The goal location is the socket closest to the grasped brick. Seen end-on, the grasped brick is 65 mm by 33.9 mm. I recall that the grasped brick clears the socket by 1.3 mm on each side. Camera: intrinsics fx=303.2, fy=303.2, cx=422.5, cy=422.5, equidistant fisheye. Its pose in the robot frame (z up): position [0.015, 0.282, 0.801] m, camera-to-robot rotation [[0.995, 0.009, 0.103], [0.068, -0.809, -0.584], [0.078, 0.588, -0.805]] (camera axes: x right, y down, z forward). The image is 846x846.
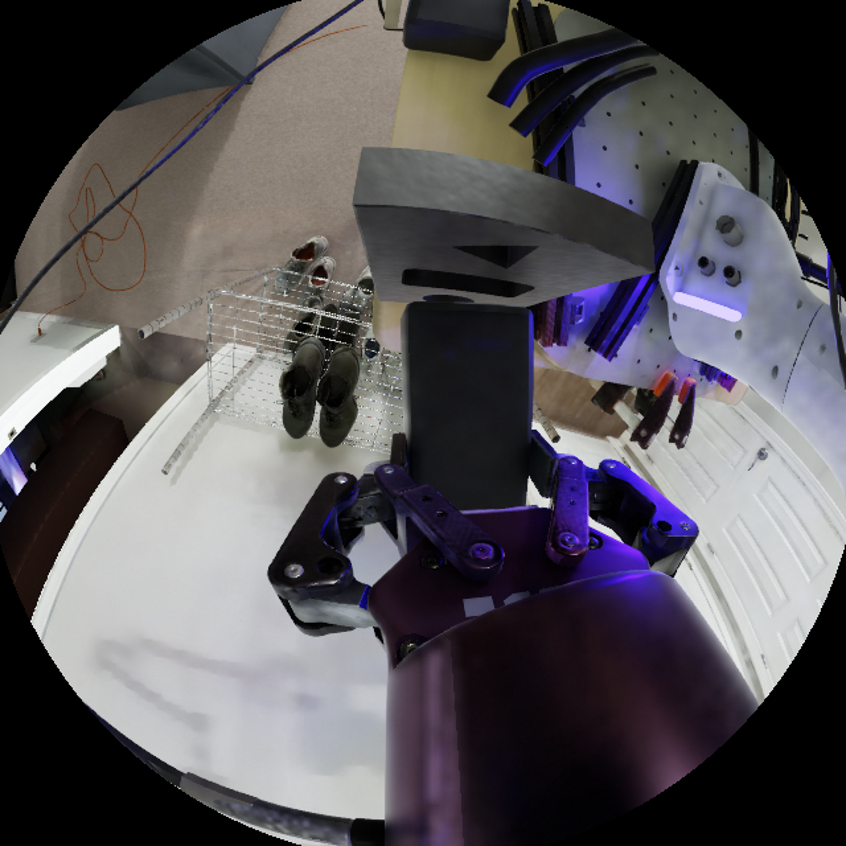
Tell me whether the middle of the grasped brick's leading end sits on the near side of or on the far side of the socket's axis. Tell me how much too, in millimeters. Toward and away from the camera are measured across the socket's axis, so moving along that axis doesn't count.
Unclear from this view: somewhere between 12.0 mm to the near side and 0.0 mm. A closer look or another angle would help.
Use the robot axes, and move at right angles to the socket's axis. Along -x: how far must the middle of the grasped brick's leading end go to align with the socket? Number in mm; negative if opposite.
-0.5
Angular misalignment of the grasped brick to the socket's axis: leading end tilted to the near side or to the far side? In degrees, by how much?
0°
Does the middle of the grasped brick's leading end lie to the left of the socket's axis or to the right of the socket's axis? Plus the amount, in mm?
right, 0.3 mm
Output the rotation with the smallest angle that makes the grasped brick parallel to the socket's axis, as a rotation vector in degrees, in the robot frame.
[2, -2, -5]
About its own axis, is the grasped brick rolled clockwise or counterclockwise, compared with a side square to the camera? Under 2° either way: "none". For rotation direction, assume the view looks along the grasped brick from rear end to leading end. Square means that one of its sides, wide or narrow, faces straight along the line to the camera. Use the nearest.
clockwise
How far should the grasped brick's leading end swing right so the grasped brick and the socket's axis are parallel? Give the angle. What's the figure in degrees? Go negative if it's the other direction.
5
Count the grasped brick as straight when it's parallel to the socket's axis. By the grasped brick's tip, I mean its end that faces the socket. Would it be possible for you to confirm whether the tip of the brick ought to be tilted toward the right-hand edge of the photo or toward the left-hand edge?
It ought to be tilted toward the right-hand edge.
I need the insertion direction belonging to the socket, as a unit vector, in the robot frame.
[0.04, 0.92, -0.39]
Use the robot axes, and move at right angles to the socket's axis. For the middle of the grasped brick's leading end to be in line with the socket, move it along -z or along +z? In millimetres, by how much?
Hard to tell from this view: somewhere between 4.0 mm -z and 6.0 mm +z. I'd look again from closer, or from another side.
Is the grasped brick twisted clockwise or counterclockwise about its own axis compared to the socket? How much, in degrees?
clockwise, 3°
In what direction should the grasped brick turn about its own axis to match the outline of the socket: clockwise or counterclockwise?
counterclockwise
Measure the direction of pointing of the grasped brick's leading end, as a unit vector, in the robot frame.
[-0.05, 0.91, -0.42]
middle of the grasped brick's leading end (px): [464, 306]
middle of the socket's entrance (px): [465, 283]
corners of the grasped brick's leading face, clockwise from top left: [407, 299], [532, 305], [507, 313], [402, 311]
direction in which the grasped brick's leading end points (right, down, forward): [-0.02, -0.98, -0.20]
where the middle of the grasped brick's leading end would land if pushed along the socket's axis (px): [466, 282]
